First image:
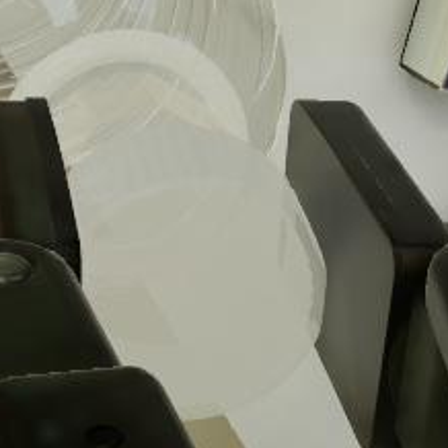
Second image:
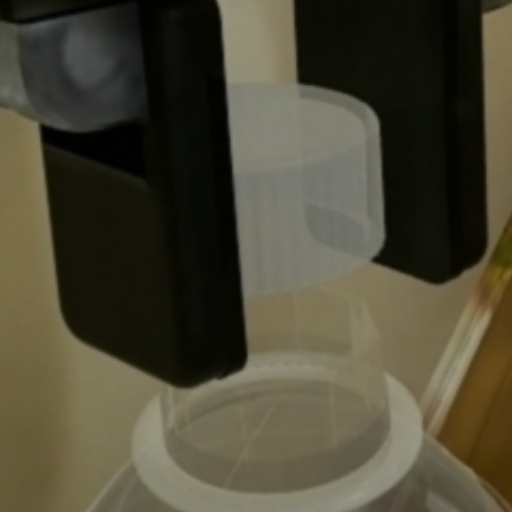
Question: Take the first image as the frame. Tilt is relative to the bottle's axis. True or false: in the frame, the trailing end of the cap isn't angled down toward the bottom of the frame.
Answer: False
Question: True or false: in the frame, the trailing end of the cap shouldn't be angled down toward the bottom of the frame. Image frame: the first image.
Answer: True
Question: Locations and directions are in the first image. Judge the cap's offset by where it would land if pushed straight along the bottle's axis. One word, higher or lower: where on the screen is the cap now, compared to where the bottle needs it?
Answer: lower
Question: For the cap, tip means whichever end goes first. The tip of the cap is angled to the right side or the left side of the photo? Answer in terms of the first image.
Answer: It is angled to the right side.
